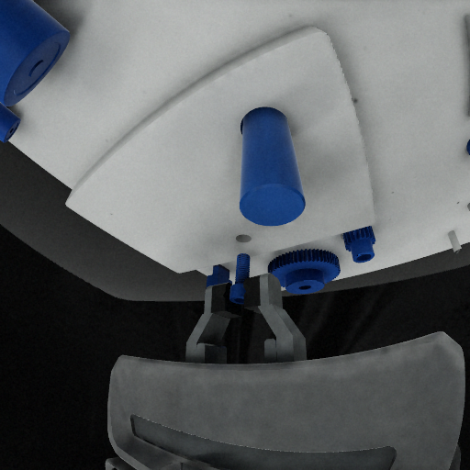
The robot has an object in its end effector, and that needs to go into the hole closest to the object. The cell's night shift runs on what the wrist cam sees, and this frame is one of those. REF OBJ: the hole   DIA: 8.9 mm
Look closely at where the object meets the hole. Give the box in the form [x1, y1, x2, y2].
[190, 230, 300, 340]
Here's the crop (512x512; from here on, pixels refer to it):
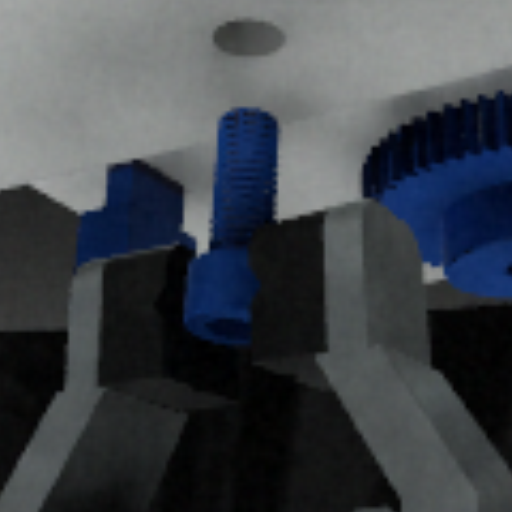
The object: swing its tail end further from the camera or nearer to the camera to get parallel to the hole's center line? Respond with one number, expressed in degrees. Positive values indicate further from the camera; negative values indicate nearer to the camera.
3
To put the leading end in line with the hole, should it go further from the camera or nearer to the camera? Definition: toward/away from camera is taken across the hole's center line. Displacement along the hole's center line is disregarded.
nearer
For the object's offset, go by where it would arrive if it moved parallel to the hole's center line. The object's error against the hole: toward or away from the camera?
Away
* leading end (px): [249, 123]
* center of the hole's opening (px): [248, 39]
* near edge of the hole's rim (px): [249, 20]
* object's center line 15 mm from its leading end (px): [243, 228]
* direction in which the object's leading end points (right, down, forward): [0.07, -0.82, 0.57]
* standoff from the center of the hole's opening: 6.3 mm
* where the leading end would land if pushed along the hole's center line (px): [250, 81]
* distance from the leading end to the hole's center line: 10.6 mm
